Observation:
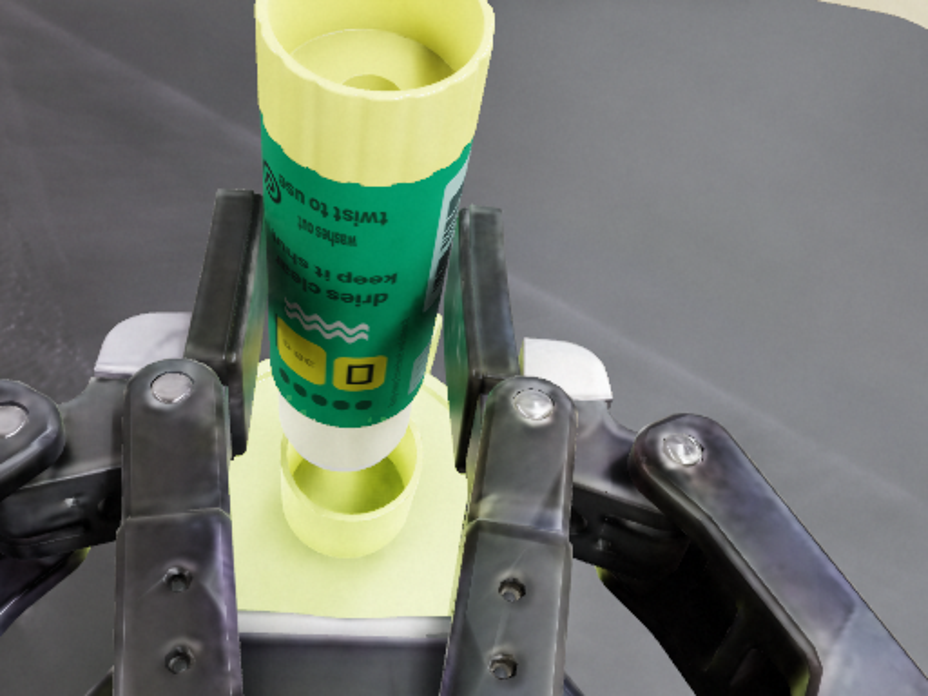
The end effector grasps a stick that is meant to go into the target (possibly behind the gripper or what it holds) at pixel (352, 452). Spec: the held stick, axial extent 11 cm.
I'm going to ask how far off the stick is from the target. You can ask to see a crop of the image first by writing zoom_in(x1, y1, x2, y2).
zoom_in(0, 120, 540, 660)
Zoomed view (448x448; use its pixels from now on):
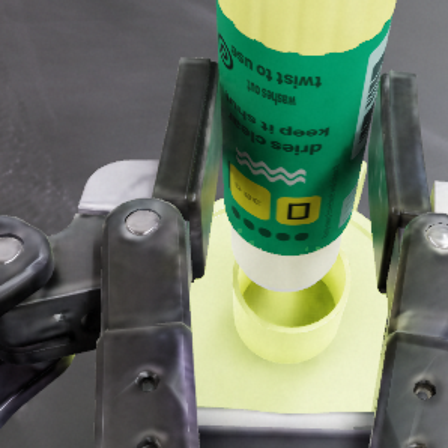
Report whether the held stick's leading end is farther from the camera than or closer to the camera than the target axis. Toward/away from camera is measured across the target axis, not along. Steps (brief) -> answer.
Lower end at [285, 249], target at [292, 276]
Gap along the axis ≈ 6.0 mm
Pushed straight in, it lands at [284, 258]
Its miss has a component of 17.3 px farther from the camera
Scale that way ≈ 3.59 px/mm
Offset = 17.3 / 3.59 = 4.8 mm
Answer: Farther
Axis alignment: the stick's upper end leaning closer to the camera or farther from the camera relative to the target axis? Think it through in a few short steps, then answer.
If it were straight, the stick would be seen about 23° from end-on
It's seen about 28° from end-on
Its upper end leans 28 - 23 = 5° farther from the camera, so its lower end points closer to the camera
Answer: Farther
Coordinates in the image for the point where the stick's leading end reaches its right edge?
[333, 253]
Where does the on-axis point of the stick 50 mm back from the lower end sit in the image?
[294, 136]
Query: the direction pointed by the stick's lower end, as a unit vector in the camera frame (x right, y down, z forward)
[-0.13, 0.52, 0.84]
